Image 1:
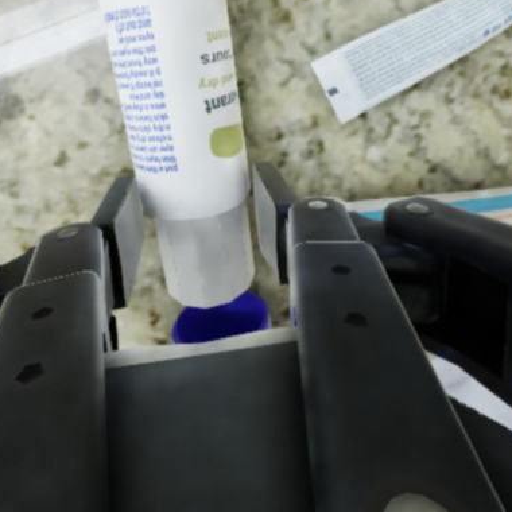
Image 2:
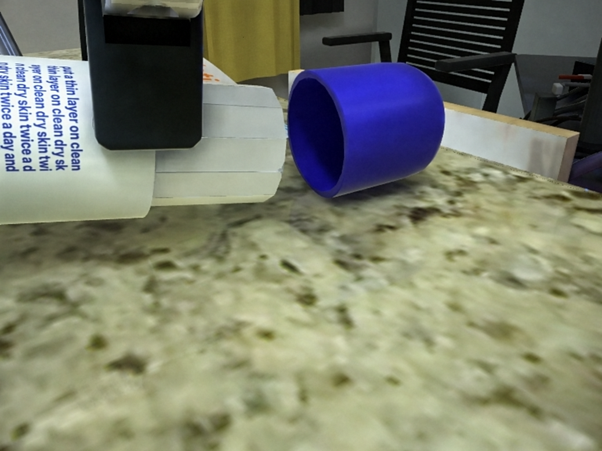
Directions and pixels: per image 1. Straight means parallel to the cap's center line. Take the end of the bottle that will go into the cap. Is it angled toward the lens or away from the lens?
Away from the lens
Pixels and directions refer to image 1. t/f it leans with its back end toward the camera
true
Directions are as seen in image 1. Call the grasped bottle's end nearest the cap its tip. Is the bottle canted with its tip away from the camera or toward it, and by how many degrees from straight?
Tip away from the camera, 10°
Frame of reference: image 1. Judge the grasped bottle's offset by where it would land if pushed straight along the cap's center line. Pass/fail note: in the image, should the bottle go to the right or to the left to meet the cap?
To the right
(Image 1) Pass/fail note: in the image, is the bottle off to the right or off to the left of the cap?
Off to the left
